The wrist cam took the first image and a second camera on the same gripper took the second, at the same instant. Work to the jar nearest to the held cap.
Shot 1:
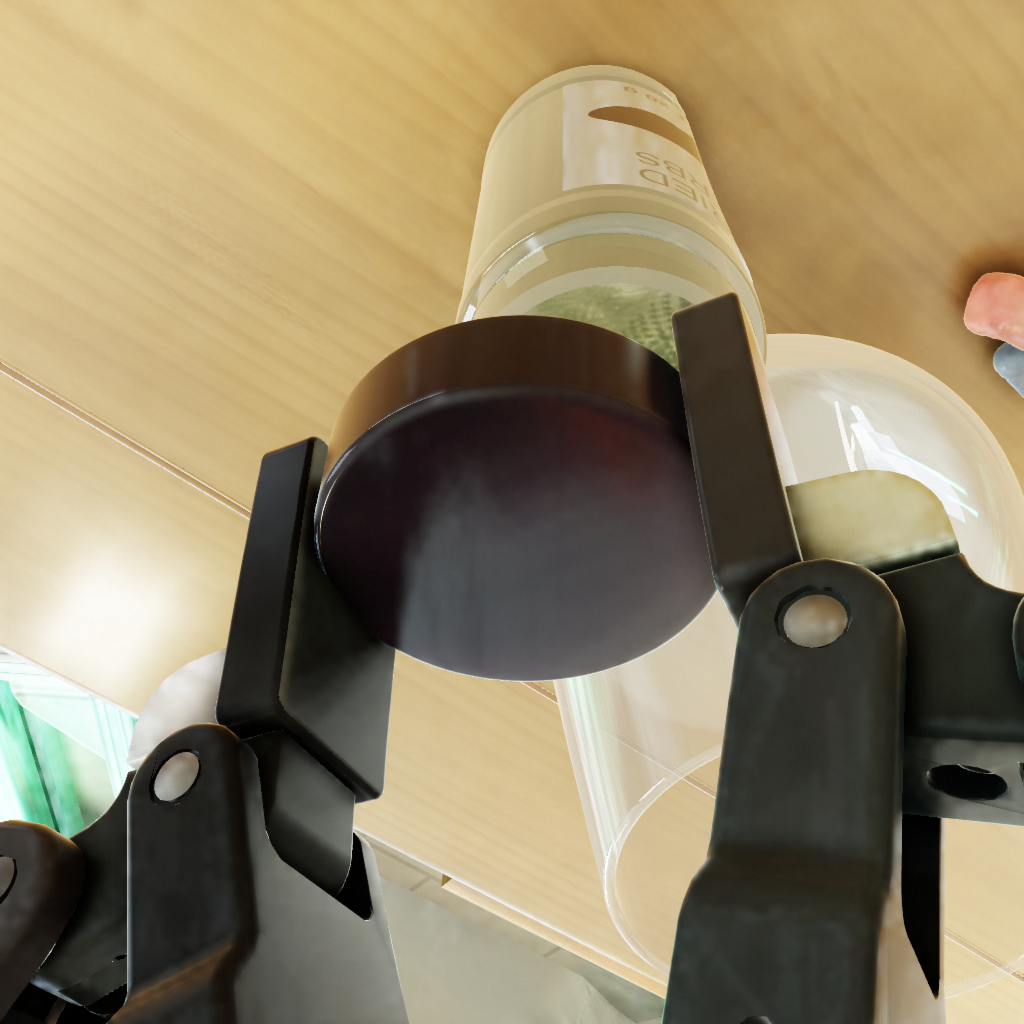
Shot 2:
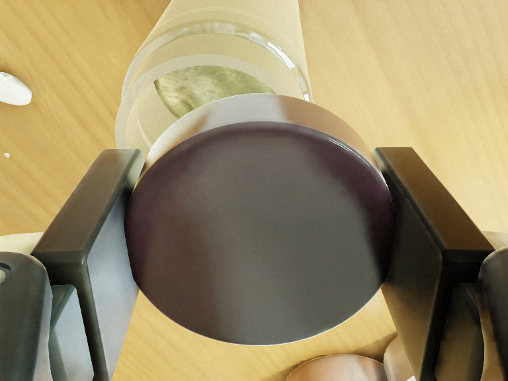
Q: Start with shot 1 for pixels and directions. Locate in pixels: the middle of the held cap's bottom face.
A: (524, 479)
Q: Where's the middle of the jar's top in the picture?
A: (611, 413)
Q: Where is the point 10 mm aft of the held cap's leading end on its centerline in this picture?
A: (523, 542)
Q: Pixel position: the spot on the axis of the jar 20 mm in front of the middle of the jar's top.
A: (618, 507)
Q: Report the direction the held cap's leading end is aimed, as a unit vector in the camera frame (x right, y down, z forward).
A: [0.02, -0.69, 0.73]
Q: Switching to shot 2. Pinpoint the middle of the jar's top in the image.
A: (212, 146)
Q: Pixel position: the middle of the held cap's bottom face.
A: (259, 210)
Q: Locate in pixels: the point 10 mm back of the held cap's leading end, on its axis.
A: (260, 243)
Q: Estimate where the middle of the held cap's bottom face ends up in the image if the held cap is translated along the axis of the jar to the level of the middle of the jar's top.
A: (260, 163)
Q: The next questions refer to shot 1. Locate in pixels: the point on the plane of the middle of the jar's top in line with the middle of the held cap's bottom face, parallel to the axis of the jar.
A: (527, 412)
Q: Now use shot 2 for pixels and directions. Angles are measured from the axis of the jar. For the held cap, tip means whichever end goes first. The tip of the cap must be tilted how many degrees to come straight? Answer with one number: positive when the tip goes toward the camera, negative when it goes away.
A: +7.4°
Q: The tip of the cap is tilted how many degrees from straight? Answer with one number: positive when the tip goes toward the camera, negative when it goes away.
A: -7.4°
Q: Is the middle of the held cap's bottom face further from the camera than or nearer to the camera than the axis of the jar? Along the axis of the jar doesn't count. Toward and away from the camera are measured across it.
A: Further
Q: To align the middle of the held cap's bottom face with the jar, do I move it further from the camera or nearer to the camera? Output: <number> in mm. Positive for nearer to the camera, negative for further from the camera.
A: 3
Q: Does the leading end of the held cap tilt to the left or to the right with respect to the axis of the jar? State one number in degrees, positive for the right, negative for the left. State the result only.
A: -1.3
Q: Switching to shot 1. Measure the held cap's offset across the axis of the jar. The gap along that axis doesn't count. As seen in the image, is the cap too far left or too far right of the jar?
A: Too far left
